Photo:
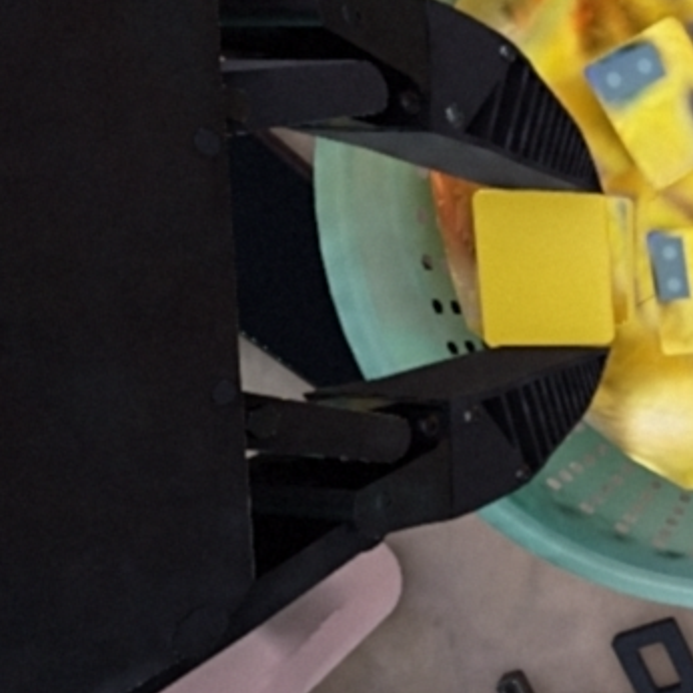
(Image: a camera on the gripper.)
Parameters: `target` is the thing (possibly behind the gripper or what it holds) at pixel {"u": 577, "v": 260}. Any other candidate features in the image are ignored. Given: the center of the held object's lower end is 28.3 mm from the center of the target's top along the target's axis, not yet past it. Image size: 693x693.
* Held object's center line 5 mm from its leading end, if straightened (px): [542, 271]
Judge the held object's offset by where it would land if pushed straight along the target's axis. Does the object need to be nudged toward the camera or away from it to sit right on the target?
Away from it
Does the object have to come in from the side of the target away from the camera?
No
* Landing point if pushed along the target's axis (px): [588, 257]
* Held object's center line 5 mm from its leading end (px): [544, 269]
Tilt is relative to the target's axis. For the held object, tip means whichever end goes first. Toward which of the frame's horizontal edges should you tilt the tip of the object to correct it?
Toward the top edge
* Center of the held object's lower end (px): [550, 269]
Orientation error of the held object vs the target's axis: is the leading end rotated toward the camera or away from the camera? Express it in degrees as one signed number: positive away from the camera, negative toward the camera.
+9
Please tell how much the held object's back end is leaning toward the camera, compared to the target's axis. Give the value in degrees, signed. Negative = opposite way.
+9
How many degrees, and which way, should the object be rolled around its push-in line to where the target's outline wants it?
4° clockwise.
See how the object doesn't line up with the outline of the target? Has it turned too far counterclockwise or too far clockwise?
counterclockwise
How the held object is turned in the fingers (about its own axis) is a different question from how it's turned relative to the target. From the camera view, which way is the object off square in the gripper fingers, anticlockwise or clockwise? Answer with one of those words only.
anticlockwise
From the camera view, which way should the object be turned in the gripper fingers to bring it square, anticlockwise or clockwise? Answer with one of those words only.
clockwise
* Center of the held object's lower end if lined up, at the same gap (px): [537, 273]
